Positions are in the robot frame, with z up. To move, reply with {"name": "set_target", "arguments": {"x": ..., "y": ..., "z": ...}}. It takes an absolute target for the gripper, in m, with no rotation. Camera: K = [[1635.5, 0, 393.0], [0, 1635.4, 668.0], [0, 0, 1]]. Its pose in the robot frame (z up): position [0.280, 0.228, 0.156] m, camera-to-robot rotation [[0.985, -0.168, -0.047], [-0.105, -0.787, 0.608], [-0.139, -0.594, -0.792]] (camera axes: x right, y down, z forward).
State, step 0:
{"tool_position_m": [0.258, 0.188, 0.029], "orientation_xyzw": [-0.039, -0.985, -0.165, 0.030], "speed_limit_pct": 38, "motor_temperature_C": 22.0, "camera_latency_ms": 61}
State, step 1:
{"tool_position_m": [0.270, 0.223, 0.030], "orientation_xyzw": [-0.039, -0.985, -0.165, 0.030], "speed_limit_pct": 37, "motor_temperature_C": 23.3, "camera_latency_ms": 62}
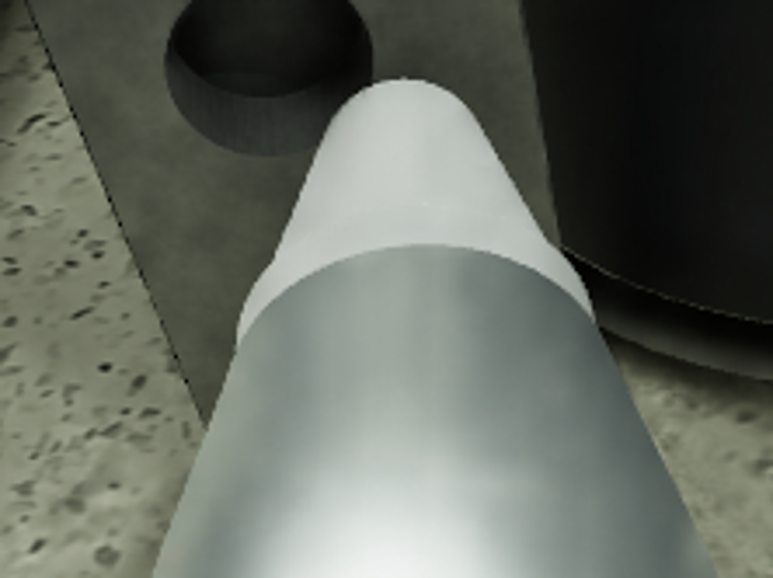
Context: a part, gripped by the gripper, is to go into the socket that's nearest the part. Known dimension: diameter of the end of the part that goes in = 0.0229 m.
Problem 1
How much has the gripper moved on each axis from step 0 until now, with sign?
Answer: [0.012, 0.035, 0.001]
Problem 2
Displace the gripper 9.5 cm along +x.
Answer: {"name": "set_target", "arguments": {"x": 0.365, "y": 0.223, "z": 0.030}}
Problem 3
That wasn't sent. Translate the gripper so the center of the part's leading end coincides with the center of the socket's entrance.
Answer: {"name": "set_target", "arguments": {"x": 0.256, "y": 0.229, "z": 0.038}}
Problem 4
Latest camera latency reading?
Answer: 62 ms
